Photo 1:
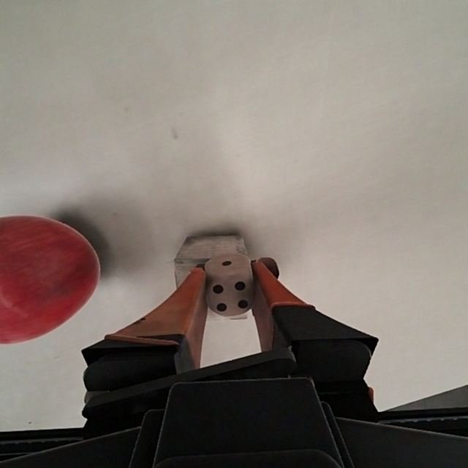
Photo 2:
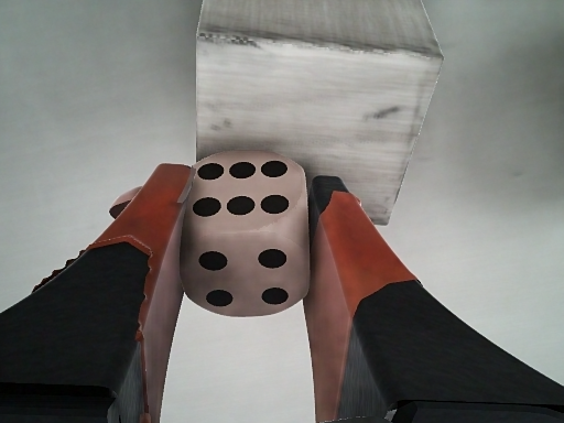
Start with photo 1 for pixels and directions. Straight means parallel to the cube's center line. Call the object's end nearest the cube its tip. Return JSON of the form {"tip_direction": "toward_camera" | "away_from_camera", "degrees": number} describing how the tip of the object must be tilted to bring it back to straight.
{"tip_direction": "away_from_camera", "degrees": 2}
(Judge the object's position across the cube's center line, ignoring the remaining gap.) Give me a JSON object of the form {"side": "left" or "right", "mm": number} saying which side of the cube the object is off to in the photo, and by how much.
{"side": "right", "mm": 11.0}
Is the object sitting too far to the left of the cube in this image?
No
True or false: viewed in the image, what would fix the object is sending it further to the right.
False
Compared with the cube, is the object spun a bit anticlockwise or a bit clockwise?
anticlockwise
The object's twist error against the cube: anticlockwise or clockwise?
The twist error is anticlockwise.
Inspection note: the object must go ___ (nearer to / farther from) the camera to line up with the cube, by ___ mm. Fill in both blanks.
Farther from, 15.3 mm
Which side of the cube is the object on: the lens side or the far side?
the lens side
